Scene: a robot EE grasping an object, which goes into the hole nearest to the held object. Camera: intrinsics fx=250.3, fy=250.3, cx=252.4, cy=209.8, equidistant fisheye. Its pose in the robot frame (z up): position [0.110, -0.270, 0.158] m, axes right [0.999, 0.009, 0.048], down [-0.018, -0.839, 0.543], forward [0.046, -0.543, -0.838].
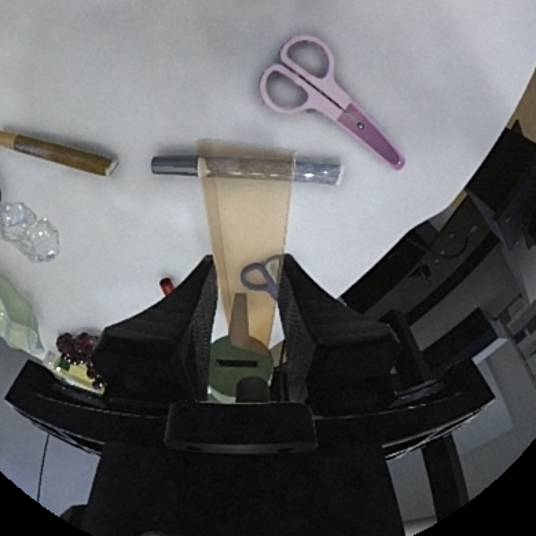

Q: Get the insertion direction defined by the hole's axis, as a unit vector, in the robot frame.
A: [0.00, -1.00, 0.00]
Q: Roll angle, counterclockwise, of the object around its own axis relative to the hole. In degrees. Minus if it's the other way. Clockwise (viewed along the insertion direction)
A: -18
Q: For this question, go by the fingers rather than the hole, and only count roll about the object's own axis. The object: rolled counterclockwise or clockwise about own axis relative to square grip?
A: clockwise
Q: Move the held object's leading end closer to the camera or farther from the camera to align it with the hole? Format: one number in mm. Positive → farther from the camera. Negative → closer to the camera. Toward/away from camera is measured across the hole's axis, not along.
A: -3.4
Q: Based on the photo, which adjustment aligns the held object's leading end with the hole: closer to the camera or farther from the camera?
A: closer
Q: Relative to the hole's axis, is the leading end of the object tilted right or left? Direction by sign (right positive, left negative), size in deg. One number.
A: 1
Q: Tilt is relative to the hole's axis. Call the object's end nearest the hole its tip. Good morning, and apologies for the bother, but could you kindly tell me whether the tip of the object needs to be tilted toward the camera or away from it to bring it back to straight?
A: Toward
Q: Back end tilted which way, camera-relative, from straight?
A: Toward the camera.
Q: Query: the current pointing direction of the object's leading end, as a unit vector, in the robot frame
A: [0.01, -0.99, -0.13]
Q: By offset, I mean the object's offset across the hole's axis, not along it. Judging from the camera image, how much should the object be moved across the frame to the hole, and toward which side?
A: 10.2 mm toward the left
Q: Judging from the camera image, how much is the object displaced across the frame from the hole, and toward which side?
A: 10.2 mm toward the right
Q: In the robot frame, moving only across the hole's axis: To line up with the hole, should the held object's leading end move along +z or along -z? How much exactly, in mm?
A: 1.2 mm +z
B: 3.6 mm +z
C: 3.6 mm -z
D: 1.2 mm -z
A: B
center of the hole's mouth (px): (237, 363)
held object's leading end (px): (249, 349)
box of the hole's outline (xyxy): [216, 359, 257, 367]
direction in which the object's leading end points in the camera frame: [0.00, 0.76, 0.64]
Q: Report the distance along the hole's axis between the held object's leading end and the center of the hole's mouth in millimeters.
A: Hard to tell from this far: about 16 to 38 mm. A closer look would help.
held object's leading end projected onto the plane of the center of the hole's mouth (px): (249, 359)
